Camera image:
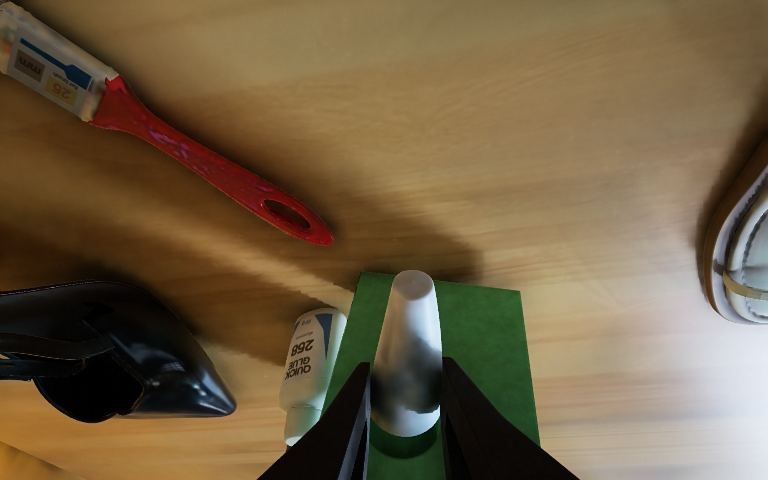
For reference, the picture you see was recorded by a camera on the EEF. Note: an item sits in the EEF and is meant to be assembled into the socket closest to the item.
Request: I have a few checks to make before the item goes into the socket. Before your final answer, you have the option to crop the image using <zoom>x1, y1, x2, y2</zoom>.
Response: <zoom>260, 140, 600, 480</zoom>
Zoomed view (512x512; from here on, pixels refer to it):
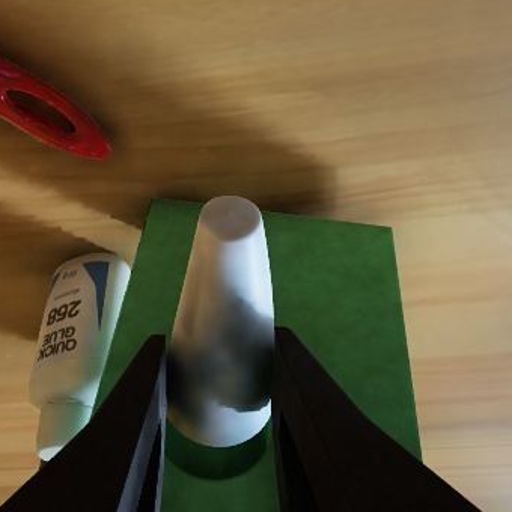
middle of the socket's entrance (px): [212, 418]
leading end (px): [216, 393]
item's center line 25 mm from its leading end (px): [221, 330]
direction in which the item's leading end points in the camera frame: [0.00, 0.73, 0.68]
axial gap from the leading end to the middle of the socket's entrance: 26 mm
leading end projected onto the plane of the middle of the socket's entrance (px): [212, 442]
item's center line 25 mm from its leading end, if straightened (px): [222, 330]
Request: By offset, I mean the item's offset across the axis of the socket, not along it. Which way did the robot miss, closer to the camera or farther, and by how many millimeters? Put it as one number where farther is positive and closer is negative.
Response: -6 mm
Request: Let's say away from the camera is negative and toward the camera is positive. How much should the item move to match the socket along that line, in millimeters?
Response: -6 mm
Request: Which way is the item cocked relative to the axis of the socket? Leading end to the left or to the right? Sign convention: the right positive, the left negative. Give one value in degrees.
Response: 0
